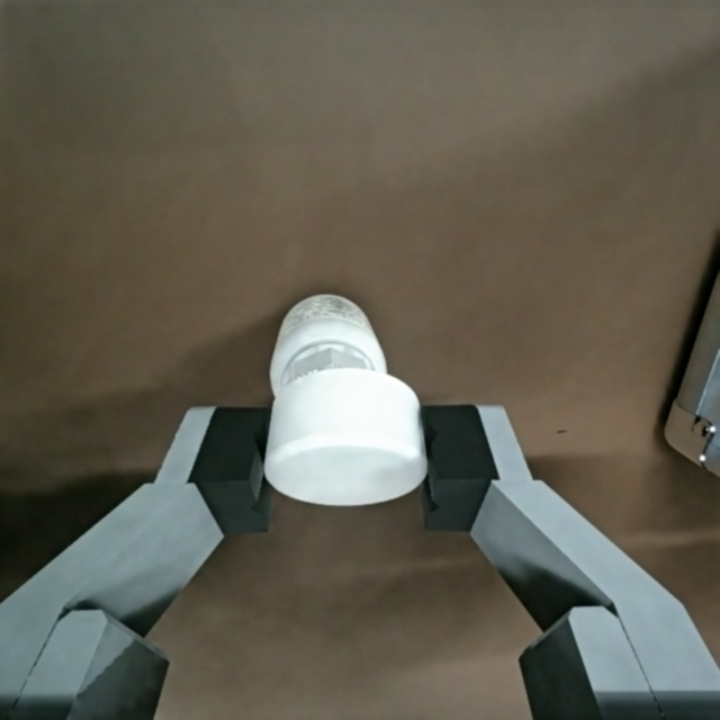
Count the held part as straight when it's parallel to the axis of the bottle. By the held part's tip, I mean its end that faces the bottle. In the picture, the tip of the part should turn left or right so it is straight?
left

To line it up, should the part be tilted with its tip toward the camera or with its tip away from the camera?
Tilt it 27.1° with its tip away from the camera.

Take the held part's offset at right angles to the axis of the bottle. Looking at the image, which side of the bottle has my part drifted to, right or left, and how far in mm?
Right, 3.1 mm

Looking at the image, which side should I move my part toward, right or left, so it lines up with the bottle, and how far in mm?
Left, 3.1 mm

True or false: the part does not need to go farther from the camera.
False
